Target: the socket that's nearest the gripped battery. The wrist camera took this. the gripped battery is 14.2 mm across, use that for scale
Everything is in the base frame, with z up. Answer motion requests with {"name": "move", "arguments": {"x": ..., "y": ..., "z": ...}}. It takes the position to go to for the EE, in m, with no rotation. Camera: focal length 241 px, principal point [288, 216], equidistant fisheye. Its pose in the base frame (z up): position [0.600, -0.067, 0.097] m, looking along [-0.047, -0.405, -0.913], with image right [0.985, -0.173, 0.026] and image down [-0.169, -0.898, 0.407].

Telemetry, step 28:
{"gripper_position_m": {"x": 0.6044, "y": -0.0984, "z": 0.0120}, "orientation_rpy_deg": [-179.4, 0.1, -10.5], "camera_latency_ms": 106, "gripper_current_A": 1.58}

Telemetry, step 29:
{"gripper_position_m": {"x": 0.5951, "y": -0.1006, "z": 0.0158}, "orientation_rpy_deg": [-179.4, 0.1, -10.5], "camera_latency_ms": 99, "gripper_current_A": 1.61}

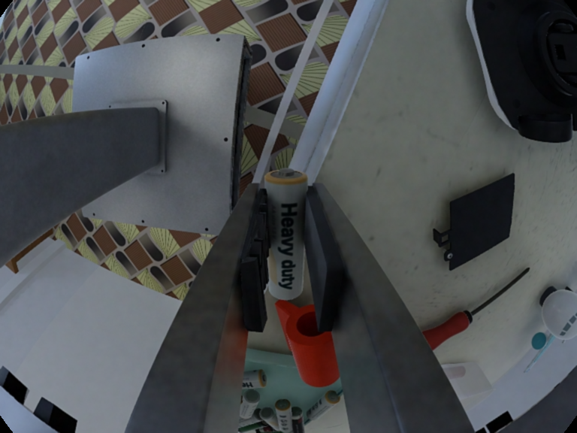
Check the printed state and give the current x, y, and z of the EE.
{"x": 0.5951, "y": -0.1006, "z": 0.0158}
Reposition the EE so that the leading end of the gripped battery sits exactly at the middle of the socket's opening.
{"name": "move", "arguments": {"x": 0.6038, "y": -0.1231, "z": 0.0175}}
